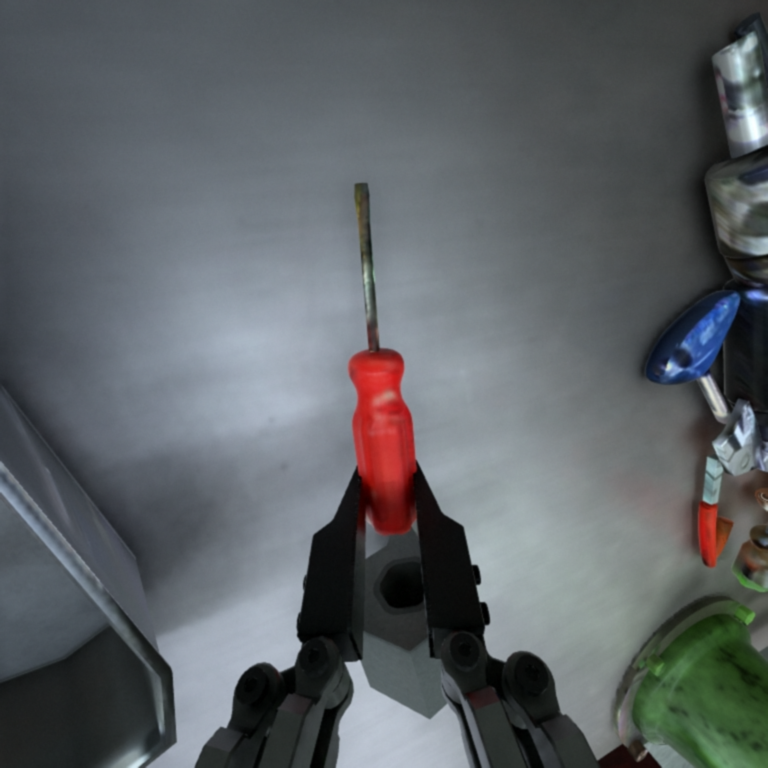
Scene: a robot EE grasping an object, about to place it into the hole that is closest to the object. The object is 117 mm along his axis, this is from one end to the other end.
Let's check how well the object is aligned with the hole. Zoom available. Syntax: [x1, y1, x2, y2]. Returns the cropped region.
[200, 300, 570, 670]
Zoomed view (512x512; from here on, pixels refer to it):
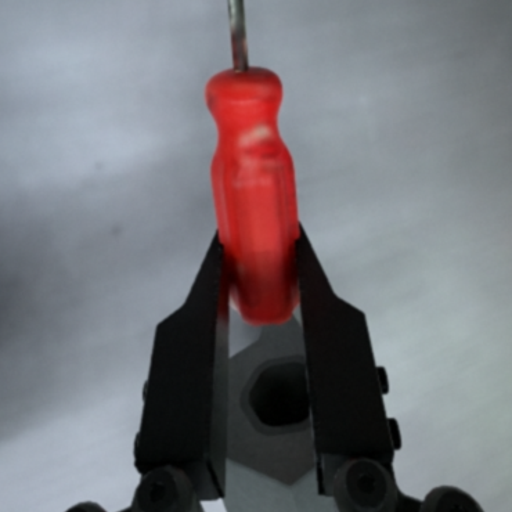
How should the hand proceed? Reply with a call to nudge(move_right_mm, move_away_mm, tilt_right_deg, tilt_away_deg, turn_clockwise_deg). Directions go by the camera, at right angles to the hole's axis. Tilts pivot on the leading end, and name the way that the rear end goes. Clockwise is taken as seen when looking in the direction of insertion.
nudge(-1.7, -0.2, -8, 0, 0)
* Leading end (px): [267, 308]
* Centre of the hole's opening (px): [284, 392]
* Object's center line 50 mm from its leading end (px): [249, 142]
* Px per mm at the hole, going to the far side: 2.9
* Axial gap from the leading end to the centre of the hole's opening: 30.8 mm
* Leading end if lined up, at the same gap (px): [261, 311]
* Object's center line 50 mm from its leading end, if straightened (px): [223, 148]
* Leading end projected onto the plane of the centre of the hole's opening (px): [289, 389]
